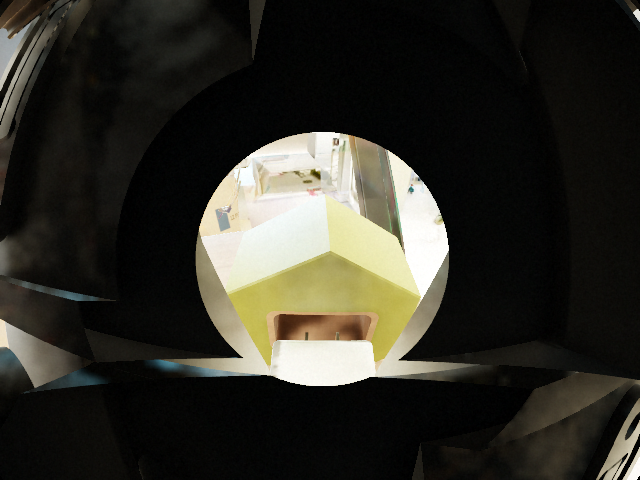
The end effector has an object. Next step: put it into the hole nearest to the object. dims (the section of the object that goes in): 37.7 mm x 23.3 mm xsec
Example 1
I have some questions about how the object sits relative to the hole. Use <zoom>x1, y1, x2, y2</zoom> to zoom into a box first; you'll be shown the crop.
<zoom>230, 270, 400, 440</zoom>
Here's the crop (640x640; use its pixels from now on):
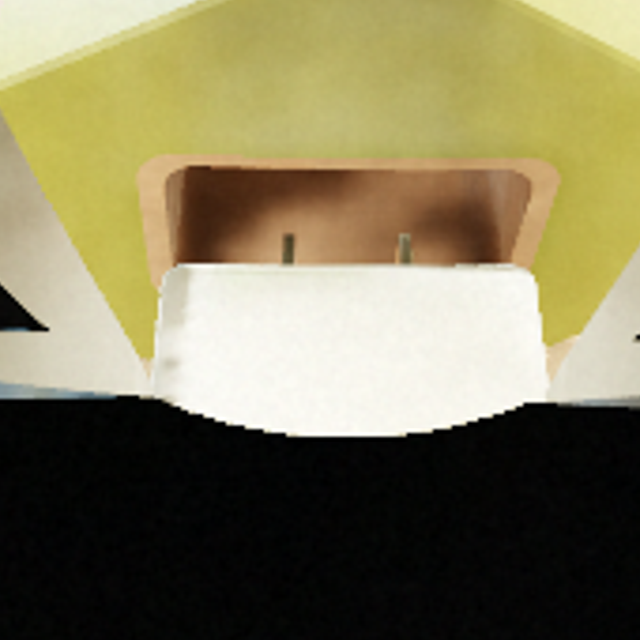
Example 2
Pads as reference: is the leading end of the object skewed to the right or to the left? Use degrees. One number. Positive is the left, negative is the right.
1
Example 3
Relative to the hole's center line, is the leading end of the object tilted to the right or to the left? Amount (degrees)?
right, 1 deg
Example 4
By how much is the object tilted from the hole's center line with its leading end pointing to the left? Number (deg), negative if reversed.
-1
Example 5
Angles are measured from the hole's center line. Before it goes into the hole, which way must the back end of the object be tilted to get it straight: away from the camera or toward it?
The back end must be tilted 4° toward the camera.
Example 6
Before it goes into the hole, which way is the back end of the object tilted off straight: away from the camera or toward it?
The back end is tilted 4° away from the camera.
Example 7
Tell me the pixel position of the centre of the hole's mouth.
[345, 238]
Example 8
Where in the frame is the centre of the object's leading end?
[346, 246]
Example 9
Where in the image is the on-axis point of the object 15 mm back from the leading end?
[348, 367]
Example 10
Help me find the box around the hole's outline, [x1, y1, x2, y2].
[160, 163, 539, 295]
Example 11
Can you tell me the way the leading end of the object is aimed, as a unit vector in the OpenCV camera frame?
[-0.01, -0.63, 0.78]
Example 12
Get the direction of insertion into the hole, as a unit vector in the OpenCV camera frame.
[-0.03, -0.58, 0.82]
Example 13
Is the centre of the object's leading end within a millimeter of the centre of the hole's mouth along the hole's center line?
yes
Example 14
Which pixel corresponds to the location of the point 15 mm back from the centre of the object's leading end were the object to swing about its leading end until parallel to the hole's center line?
[351, 363]
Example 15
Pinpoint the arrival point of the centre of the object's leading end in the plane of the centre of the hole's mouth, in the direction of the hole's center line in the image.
[346, 240]
